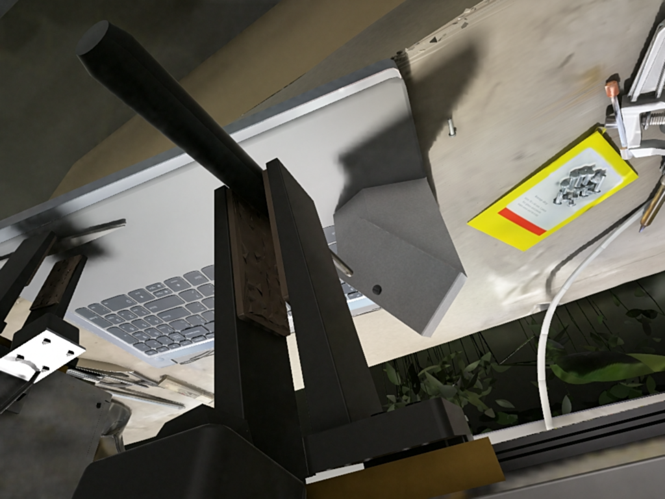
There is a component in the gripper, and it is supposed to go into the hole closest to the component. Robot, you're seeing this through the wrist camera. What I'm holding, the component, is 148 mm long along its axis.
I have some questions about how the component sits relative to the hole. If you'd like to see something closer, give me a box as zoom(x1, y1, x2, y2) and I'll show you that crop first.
zoom(290, 220, 390, 320)
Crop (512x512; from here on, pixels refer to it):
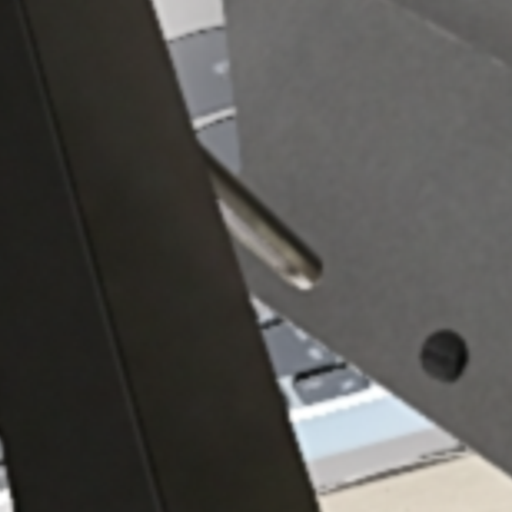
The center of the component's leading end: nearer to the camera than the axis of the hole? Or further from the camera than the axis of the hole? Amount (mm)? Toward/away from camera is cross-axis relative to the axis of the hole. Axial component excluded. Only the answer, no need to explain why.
6.5 mm further
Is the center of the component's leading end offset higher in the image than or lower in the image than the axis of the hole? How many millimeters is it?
2.3 mm higher
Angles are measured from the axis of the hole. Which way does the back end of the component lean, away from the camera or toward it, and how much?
Toward the camera, 3 degrees.
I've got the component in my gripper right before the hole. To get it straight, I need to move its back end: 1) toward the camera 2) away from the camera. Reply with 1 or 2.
2
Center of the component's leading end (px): (320, 283)
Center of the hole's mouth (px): (444, 357)
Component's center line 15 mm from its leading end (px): (267, 234)
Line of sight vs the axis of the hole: 25°
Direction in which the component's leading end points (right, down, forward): [0.39, 0.38, 0.84]
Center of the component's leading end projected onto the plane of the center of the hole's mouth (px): (403, 318)
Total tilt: 9°
